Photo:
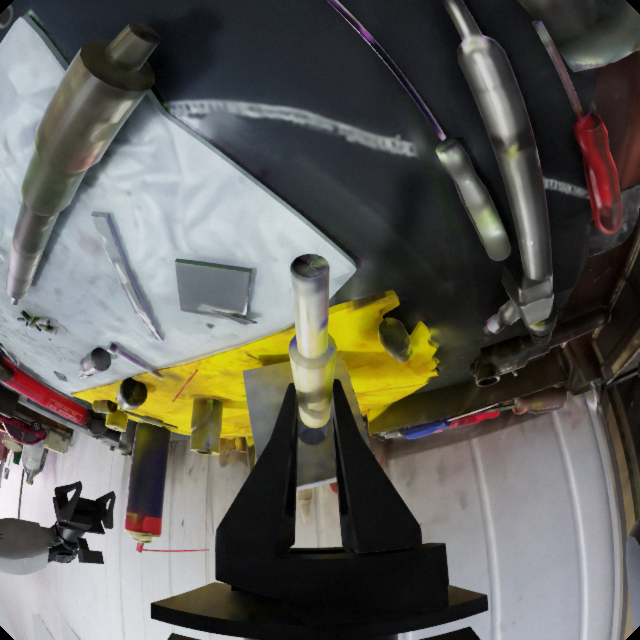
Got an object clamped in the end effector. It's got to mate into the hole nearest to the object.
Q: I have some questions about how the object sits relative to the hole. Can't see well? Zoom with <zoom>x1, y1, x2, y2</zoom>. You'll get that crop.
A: <zoom>260, 350, 380, 470</zoom>
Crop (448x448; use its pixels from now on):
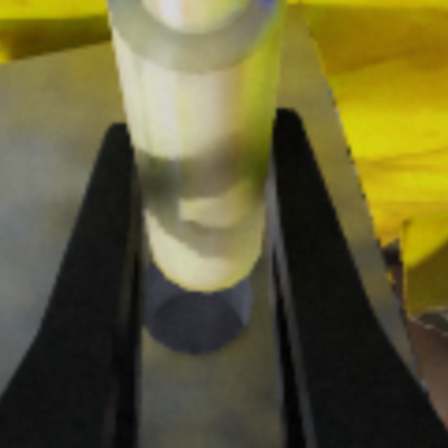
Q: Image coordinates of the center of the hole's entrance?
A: (194, 298)
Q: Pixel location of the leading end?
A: (206, 240)
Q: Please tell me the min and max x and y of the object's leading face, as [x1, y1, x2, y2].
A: [149, 188, 262, 293]
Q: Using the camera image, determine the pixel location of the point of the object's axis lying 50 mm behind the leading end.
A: (201, 108)
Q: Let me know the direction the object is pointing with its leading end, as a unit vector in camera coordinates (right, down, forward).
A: [0.00, 0.58, 0.81]
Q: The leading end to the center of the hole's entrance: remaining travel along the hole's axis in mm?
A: Can't tell exactly from nearly end-on: about 0 to 20 mm. A side view would settle it.
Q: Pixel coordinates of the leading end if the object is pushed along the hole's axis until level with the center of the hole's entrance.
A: (205, 264)
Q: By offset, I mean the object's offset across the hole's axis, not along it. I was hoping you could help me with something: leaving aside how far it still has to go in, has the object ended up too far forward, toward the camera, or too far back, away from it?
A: back
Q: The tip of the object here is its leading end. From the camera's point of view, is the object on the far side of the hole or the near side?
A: The far side
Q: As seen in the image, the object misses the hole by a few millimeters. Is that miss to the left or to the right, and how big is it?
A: To the right, 2.0 mm
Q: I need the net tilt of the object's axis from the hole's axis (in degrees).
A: 1.0°
